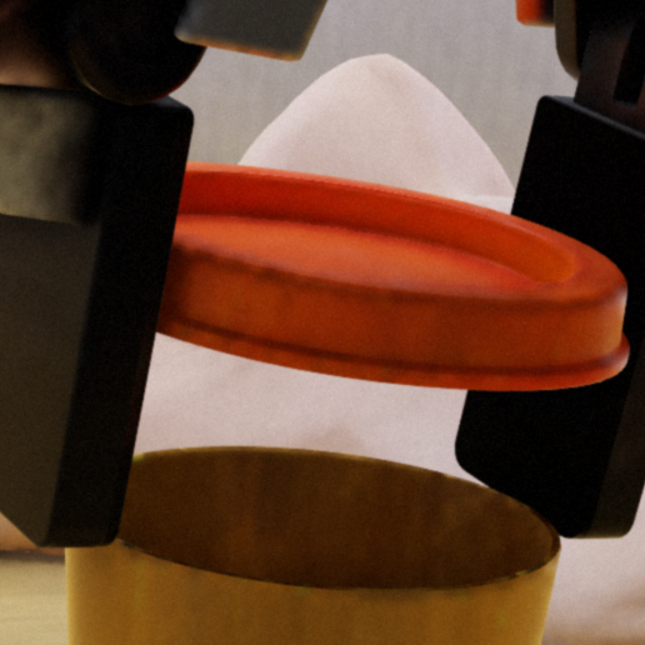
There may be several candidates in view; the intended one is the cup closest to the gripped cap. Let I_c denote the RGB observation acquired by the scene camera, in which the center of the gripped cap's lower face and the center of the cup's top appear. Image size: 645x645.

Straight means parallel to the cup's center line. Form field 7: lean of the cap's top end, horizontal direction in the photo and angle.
Right, 3°
